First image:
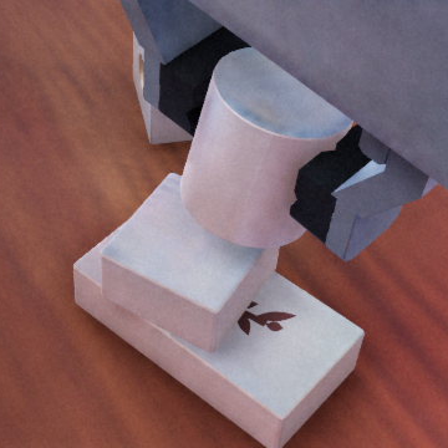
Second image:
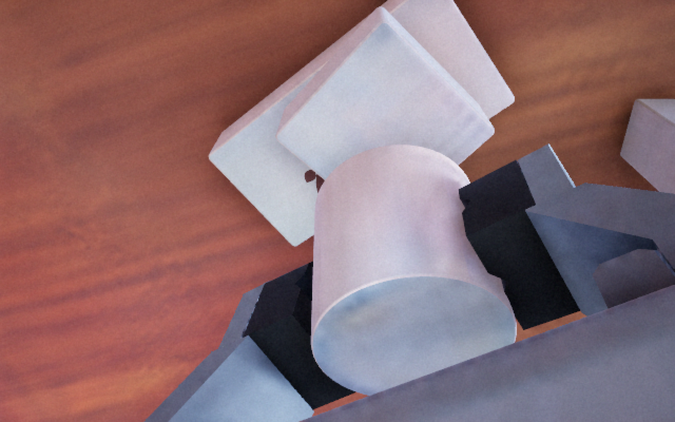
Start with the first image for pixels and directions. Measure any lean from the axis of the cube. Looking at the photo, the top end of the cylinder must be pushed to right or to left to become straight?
left

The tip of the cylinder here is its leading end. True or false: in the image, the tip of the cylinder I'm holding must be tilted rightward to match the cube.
True

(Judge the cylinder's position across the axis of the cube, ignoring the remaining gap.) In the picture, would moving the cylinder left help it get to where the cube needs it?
Yes

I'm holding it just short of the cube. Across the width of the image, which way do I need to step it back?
To the left.

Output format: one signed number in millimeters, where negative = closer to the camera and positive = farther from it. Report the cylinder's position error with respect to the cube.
5

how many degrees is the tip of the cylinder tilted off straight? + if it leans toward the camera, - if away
+5°

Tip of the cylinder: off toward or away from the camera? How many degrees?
Toward, 5°

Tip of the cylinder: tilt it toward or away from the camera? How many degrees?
Away, 5°
